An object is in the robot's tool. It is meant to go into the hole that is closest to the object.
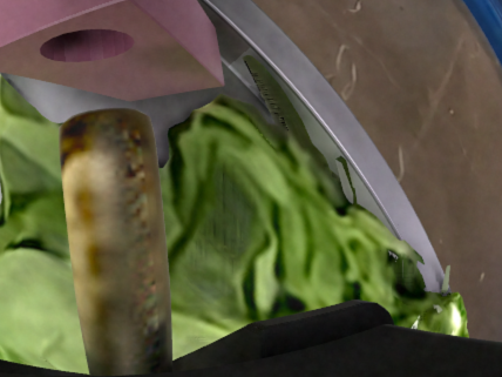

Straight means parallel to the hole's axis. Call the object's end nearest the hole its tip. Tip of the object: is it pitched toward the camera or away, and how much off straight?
Away, 4.6°
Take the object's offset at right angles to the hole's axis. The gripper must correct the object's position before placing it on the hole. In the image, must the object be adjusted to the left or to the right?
To the left
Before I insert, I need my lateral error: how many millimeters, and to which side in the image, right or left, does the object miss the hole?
2.8 mm, right
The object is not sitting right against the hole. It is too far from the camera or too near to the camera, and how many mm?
Too near to the camera, by 2.4 mm.
